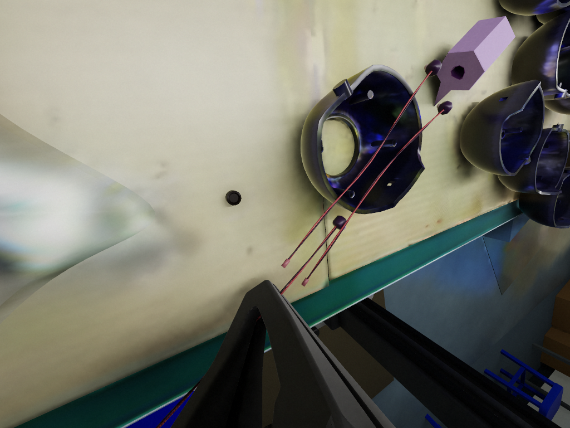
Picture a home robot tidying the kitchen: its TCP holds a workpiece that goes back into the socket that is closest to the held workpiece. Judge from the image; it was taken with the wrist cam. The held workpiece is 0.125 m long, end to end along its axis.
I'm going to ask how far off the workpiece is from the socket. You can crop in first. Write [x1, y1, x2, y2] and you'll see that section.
[280, 40, 560, 320]
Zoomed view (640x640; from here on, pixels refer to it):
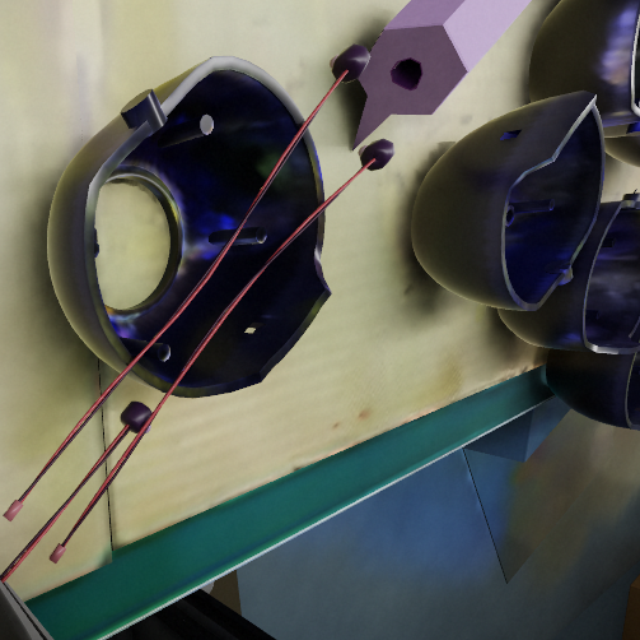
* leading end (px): (144, 409)
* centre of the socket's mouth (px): (407, 73)
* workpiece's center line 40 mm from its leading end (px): (19, 552)
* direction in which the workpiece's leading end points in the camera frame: [0.67, -0.71, 0.18]
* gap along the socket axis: 122 mm
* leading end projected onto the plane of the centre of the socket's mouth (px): (444, 73)
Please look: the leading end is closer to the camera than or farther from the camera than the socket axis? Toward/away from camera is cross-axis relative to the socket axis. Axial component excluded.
closer
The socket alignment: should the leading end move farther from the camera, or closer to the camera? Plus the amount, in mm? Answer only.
farther, 5 mm
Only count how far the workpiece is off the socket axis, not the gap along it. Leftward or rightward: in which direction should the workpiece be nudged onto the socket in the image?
Leftward
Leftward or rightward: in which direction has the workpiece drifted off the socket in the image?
Rightward
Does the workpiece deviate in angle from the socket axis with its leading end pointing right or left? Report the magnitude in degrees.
left, 0.6°
